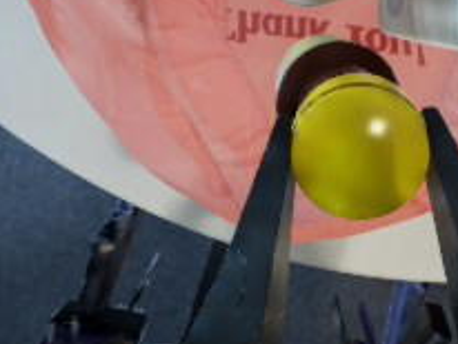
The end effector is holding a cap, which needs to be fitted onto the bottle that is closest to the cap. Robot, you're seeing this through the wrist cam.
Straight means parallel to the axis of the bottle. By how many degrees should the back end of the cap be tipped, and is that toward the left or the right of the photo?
6.4°, toward the right.
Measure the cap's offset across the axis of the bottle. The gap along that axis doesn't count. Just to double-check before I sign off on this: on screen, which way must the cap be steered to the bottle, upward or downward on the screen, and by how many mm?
Upward, 2 mm
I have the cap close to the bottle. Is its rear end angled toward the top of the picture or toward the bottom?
Bottom
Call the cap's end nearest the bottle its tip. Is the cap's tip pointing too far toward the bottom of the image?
No
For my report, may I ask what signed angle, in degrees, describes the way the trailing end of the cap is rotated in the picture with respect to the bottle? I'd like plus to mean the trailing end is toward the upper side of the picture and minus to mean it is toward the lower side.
-8.6°
